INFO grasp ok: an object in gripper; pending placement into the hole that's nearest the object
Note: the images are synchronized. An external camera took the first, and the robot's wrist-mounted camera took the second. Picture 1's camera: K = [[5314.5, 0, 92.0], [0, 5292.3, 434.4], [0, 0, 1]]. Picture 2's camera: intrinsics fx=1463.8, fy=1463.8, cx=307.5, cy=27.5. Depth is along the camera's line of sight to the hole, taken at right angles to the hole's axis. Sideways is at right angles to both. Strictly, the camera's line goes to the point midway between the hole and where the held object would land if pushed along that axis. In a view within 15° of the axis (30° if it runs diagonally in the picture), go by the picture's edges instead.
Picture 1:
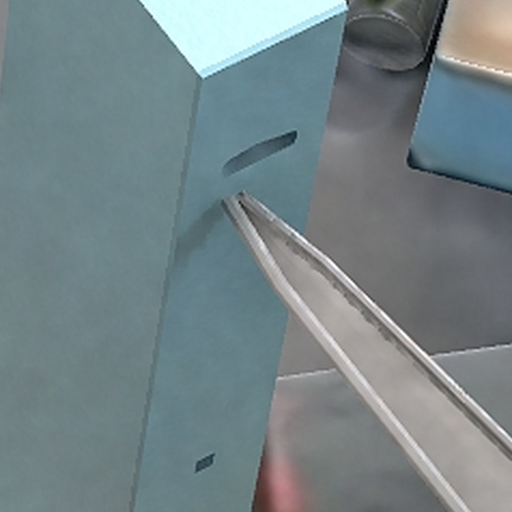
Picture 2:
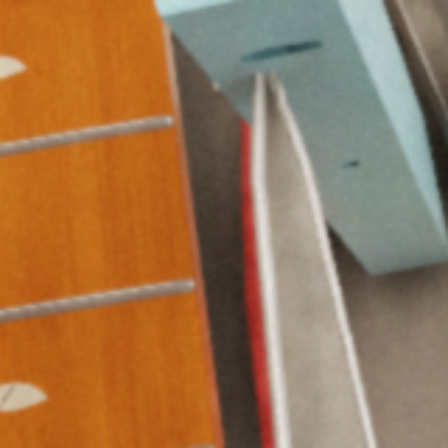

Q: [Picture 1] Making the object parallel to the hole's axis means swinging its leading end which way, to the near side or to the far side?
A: near side
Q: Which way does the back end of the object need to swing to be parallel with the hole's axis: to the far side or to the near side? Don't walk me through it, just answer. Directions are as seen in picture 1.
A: far side
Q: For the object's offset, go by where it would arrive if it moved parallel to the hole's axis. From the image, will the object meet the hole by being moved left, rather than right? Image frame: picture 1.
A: No
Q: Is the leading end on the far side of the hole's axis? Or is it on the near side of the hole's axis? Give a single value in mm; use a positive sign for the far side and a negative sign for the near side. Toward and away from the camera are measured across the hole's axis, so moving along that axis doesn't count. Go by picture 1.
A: 3
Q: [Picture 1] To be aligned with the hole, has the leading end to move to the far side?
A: no
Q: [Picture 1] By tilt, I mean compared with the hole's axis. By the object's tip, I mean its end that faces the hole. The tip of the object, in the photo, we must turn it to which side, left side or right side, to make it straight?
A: right
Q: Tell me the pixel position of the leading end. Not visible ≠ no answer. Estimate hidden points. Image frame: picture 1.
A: (232, 197)
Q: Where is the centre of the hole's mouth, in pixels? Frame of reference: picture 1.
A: (259, 151)
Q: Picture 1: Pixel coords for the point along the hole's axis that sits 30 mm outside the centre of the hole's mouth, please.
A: (448, 387)
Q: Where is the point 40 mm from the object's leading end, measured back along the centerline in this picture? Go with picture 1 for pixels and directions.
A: (493, 485)
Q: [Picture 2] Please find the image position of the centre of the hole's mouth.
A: (281, 50)
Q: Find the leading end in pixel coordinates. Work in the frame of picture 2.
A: (264, 73)
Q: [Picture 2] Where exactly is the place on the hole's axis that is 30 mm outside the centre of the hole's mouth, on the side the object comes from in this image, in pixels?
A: (332, 351)
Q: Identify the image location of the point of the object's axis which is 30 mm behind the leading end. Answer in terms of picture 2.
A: (310, 360)
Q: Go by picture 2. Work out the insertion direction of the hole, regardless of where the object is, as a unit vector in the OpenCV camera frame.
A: [-0.17, -0.93, 0.33]
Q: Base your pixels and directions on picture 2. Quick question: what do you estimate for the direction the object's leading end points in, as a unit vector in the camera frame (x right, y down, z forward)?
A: [-0.16, -0.89, 0.43]
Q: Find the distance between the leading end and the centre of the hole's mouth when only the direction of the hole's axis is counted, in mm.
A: 0 mm
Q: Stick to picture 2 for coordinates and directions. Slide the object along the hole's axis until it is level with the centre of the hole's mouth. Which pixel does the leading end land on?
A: (263, 69)
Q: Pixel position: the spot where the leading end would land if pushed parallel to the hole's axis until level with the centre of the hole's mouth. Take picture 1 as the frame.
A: (229, 194)
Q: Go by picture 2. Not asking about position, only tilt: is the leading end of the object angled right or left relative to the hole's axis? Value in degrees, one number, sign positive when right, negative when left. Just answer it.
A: 0
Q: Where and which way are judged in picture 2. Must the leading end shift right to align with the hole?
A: yes
